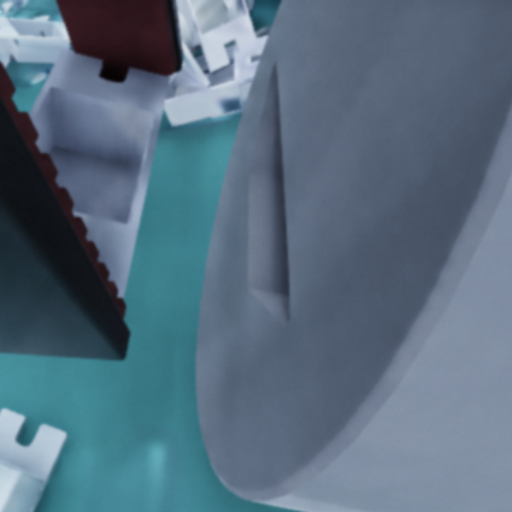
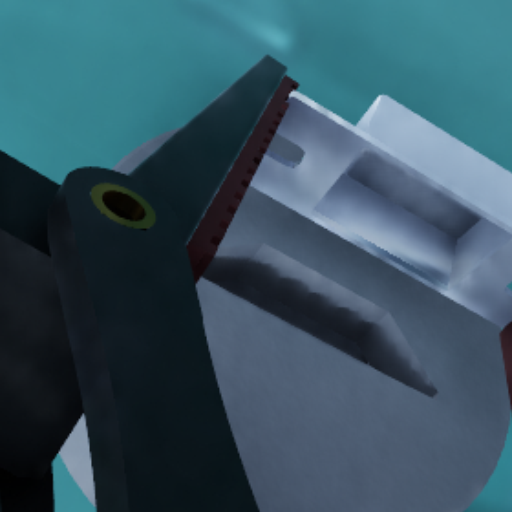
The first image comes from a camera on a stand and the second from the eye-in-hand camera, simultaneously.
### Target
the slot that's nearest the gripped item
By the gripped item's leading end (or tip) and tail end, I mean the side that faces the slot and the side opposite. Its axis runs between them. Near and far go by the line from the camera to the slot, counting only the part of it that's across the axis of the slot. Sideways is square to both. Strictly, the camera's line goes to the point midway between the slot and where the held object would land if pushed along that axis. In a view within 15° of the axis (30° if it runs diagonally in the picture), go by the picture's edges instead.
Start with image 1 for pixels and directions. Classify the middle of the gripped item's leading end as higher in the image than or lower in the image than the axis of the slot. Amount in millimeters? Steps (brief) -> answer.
Leading end at (146, 192), slot at (263, 191)
Gap along the axis ≈ 20.6 mm
Pushed straight in, it lands at (250, 211)
Its miss has a component of 22.0 px toward the bottom of the picture
Scale that way ≈ 5.64 px/mm
Offset = 22.0 / 5.64 = 3.9 mm
=> 3.9 mm lower
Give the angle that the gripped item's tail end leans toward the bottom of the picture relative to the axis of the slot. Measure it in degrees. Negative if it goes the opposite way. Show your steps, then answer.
Leading end at (146, 192)
10 mm back along its center line: (96, 182)
If it were straight, that would be at (96, 183)
The difference has a component of 0.8 px toward the top of the picture
At about 5.29 px/mm, that's 0.8 / 5.29 = 0.2 mm
Its tail end leans asin(0.2 / 10) = 1° that way, so its leading end points toward the bottom of the picture
=> -1
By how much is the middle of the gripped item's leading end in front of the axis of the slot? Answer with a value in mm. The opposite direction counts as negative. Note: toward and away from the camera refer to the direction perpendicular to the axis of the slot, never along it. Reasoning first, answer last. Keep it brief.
Image 1: leading end at (146, 192), slot at (263, 191)
Image 2: leading end at (383, 232), slot at (319, 305)
Let g be the gap along the axis, d the offset away from image 1's camera, and s the offset downward in image 1
s ≈ 3.9 mm
In image 1 it looks 21.4 mm out along the axis: 0.97 g + 0.24 d - 0.01 s = 21.4
In image 2 it looks -0.4 mm across the axis (right is positive): 0.51 d - 0.86 s = -0.4
Solving: g = 20.7 mm, d = 5.8 mm
=> -5.8
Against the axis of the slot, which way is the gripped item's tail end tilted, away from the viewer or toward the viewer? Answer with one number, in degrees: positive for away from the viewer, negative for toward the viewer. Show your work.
Leading end at (146, 192)
10 mm back along its center line: (96, 182)
If it were straight, that would be at (96, 183)
The difference has a component of 0.1 px toward the viewer
At about 0.75 px/mm, that's 0.1 / 0.75 = 0.1 mm
Its tail end leans asin(0.1 / 10) = 1° that way, so its leading end points away from the viewer
=> -1
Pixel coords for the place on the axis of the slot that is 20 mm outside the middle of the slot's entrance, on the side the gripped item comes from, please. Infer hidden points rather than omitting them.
(153, 171)
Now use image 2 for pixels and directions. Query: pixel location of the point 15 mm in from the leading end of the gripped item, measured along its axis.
(424, 189)
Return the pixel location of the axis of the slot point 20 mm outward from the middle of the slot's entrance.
(366, 253)
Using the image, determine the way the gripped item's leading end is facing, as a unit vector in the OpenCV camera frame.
[-0.49, 0.54, 0.68]
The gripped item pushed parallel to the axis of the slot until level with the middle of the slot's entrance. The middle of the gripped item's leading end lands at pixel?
(334, 286)
